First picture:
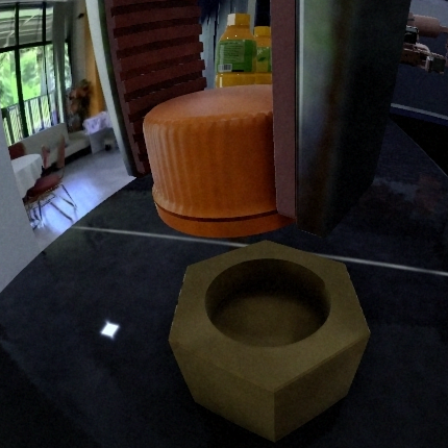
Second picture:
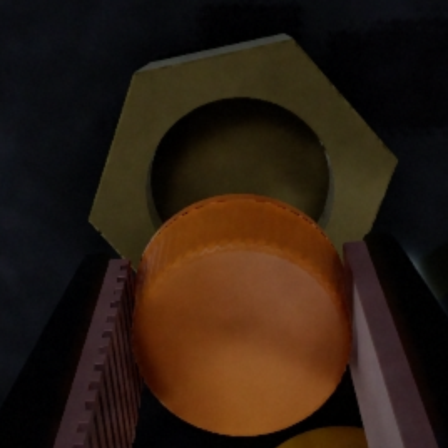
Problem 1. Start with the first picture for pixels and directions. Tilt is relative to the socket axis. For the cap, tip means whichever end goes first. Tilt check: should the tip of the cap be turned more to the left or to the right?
left

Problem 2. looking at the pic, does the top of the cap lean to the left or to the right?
left

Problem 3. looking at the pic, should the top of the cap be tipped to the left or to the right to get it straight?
right

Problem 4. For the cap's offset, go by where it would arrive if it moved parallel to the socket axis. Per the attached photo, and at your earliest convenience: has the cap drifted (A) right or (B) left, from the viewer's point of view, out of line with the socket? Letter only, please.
B

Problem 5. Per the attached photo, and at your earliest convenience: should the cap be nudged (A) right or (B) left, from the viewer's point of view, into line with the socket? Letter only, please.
A

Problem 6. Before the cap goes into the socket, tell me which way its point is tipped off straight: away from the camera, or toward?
Away

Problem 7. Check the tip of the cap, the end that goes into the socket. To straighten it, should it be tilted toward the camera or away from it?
Toward the camera

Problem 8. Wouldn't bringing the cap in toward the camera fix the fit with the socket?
No

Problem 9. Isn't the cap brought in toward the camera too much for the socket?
Yes

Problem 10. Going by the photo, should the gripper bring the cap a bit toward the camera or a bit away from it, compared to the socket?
A bit away from the camera, 6.8 mm.
